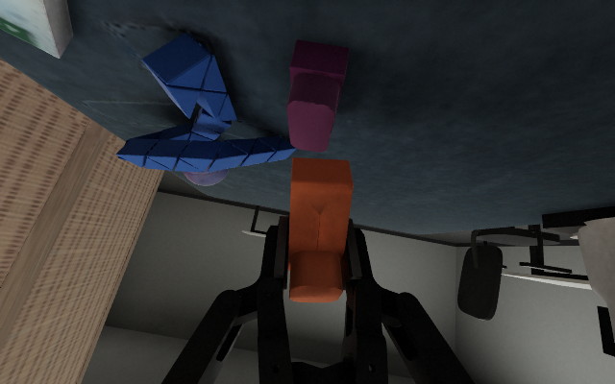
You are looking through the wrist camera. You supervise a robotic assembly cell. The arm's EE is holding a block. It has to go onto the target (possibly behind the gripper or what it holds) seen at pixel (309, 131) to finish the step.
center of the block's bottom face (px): [315, 195]
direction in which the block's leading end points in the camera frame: [0.00, -0.76, 0.65]
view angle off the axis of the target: 61 degrees
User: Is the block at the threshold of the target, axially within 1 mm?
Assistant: no
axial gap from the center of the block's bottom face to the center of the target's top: 41.0 mm
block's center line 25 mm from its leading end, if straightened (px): [308, 234]
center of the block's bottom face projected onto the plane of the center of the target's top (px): [325, 139]
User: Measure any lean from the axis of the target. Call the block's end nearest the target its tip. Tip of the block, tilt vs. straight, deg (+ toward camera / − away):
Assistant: -27°
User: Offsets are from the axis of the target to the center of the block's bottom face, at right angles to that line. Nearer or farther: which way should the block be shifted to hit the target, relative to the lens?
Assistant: Nearer
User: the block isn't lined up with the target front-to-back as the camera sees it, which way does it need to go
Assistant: forward, toward the camera
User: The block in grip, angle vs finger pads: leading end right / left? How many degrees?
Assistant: 0 degrees
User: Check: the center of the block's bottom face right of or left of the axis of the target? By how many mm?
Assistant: 11.3 mm right
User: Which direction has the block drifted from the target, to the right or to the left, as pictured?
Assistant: It has drifted to the right.
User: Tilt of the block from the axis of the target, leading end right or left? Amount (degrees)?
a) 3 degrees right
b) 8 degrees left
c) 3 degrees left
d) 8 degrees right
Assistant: b
